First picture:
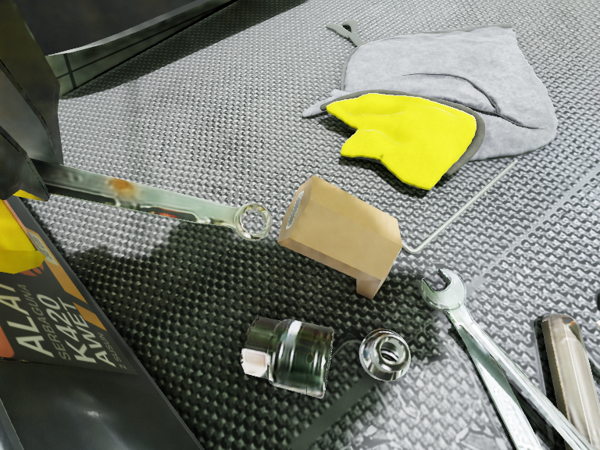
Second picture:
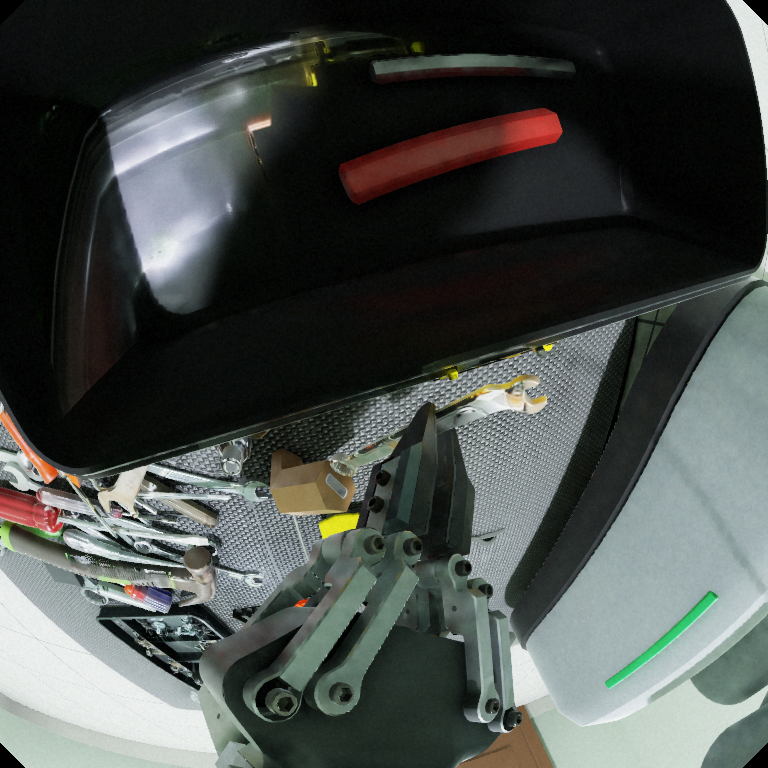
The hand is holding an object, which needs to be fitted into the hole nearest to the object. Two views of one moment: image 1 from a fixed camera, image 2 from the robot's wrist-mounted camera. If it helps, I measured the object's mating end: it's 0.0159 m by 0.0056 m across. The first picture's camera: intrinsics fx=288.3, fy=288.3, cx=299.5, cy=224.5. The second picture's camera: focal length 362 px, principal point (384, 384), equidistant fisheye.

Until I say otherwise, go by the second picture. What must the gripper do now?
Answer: Tilt the object's rear end 5° down in the image and 13° away from the camera, pivoting on its leading end. Shift the object 10.4 mm down in the image and 3.4 mm away from the camera. Then guide it straight in.

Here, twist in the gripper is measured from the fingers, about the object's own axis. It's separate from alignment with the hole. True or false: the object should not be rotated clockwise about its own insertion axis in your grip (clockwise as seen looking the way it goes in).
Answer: True

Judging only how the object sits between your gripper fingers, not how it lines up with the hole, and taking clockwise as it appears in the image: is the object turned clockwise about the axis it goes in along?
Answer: Yes
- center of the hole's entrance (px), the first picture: (294, 209)
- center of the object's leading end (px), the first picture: (270, 226)
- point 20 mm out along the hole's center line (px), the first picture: (252, 189)
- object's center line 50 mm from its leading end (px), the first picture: (141, 194)
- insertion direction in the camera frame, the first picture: [0.87, 0.42, 0.26]
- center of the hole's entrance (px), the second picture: (336, 486)
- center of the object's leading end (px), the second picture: (336, 467)
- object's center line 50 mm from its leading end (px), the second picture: (391, 446)
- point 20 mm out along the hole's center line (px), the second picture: (362, 481)
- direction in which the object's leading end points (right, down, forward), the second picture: [-0.61, 0.38, 0.70]
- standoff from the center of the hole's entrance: 6.2 mm
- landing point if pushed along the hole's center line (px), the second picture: (329, 469)
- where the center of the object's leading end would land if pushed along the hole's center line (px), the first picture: (283, 232)
